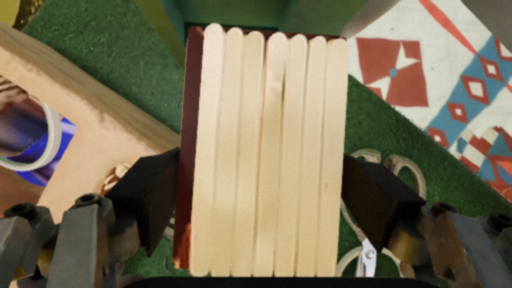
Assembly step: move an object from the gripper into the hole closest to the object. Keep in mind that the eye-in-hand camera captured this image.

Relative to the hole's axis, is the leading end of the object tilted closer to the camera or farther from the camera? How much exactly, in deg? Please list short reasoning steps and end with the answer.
If it were straight, the object would be seen about 70° from end-on
It's seen about 69° from end-on
Its tail end leans 70 - 69 = 1° closer to the camera, so its leading end points farther from the camera
=> 1° farther

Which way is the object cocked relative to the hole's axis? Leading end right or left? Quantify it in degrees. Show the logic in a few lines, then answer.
Leading end at (262, 58)
50 mm back along its center line: (259, 141)
If it were straight, that would be at (261, 141)
The difference has a component of 1.9 px left
At about 1.66 px/mm, that's 1.9 / 1.66 = 1.1 mm
Its tail end leans asin(1.1 / 50) = 1° that way, so its leading end points right
=> 1° right

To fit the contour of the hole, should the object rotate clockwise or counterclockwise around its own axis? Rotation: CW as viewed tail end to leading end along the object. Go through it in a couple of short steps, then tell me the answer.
Across its leading end, its midline runs from (198, 54) to (324, 62)
Matched to the hole, that would run from (198, 53) to (323, 62)
So it's rolled about 2° counterclockwise
=> clockwise

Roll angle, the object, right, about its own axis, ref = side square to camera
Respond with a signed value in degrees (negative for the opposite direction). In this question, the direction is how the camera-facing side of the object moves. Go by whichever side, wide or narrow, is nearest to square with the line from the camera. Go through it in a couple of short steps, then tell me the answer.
Across its leading end, its midline runs from (198, 54) to (324, 62)
Square to the camera, that would run from (199, 56) to (325, 60)
So it's rolled about 5° right
=> 5

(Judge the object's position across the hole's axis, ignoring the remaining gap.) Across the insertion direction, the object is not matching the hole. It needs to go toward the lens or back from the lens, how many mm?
Back from the lens, 16.9 mm.

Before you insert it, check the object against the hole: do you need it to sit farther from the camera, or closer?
Farther

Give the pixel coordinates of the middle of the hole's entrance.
(231, 27)

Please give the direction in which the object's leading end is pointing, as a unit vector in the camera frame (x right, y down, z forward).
[0.04, -1.00, 0.01]

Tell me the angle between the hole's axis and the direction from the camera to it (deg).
64

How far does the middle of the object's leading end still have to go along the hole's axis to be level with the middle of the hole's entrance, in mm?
25.9 mm

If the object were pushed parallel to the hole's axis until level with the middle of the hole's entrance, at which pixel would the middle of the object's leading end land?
(263, 15)

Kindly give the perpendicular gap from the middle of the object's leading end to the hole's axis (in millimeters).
26.2
